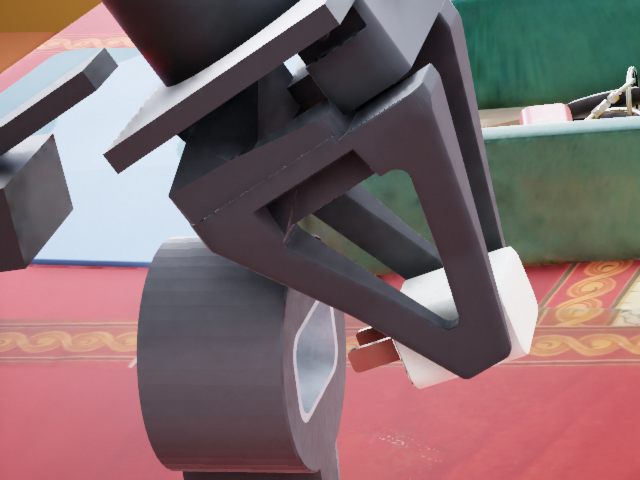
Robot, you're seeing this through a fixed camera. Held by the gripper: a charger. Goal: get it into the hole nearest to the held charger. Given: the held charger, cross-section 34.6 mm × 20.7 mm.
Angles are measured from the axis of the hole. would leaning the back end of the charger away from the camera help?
yes
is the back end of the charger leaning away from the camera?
no
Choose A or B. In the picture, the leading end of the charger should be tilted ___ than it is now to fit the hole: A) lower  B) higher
B
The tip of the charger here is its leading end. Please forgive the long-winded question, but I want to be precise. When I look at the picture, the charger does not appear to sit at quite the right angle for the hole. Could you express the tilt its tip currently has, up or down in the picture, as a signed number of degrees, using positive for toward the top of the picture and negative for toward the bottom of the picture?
-17°
